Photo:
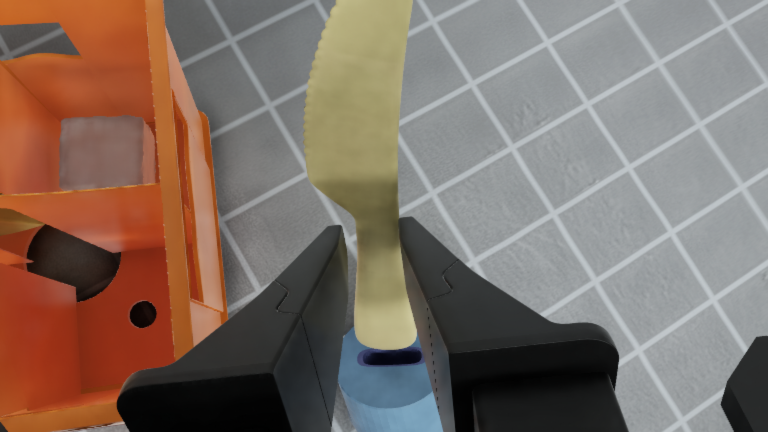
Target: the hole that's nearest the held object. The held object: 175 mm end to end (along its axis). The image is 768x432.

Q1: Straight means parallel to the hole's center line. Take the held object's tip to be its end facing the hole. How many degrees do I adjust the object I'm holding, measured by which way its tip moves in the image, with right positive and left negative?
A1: 3°
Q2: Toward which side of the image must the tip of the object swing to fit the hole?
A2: Right
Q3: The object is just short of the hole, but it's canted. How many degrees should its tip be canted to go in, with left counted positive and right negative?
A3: -3°
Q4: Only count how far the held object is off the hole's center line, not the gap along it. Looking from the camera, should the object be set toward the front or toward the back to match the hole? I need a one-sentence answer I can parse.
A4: It should be set toward the back.
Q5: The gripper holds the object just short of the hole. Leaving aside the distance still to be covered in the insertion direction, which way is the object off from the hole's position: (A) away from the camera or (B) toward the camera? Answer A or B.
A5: B
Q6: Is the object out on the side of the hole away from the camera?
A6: No
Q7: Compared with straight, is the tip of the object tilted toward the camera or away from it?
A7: The tip is tilted 15° away from the camera.
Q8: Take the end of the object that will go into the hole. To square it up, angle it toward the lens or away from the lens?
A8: Toward the lens
